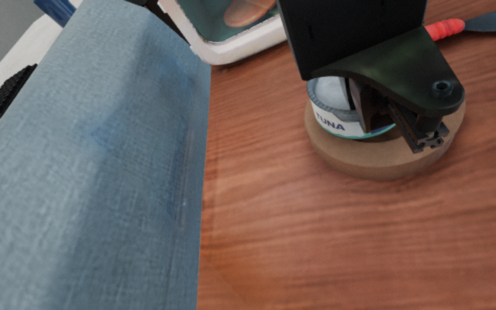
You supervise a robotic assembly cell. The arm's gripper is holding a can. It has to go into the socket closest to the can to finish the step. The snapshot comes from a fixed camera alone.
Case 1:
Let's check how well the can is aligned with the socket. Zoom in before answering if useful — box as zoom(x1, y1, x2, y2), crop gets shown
zoom(276, 30, 496, 250)
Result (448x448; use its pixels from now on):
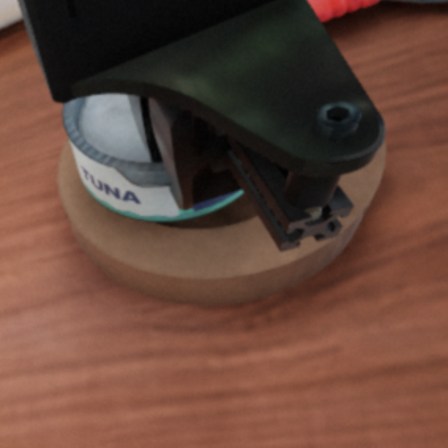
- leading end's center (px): [166, 151]
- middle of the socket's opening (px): [198, 150]
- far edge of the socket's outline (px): [194, 84]
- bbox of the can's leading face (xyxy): [80, 87, 269, 224]
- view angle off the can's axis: 39.5°
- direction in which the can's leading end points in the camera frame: [0.41, 0.47, 0.78]
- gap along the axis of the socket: 1.9 mm
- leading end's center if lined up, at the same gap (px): [198, 147]
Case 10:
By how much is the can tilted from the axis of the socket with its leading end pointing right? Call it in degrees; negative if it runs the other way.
-0.2
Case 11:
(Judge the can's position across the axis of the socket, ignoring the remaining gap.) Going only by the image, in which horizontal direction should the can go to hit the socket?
Rightward
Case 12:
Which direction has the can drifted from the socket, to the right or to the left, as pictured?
It has drifted to the left.
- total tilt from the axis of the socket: 0.2°
